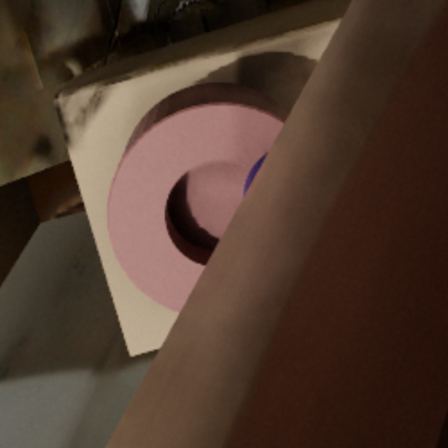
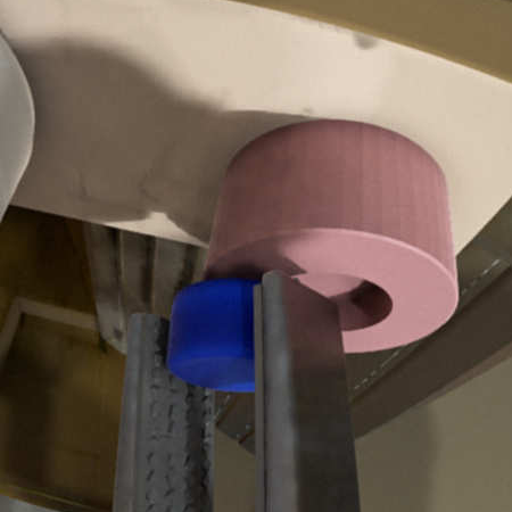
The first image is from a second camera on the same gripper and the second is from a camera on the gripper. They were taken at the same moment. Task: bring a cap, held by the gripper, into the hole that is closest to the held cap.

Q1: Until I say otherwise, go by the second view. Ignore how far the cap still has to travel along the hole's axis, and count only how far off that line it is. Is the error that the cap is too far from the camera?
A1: No

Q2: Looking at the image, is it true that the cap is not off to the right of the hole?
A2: Yes

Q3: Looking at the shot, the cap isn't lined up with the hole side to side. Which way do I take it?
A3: Right

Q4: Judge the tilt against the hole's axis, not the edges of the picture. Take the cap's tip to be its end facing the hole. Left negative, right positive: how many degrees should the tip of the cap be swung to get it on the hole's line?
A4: 6°

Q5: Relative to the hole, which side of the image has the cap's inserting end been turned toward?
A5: Left
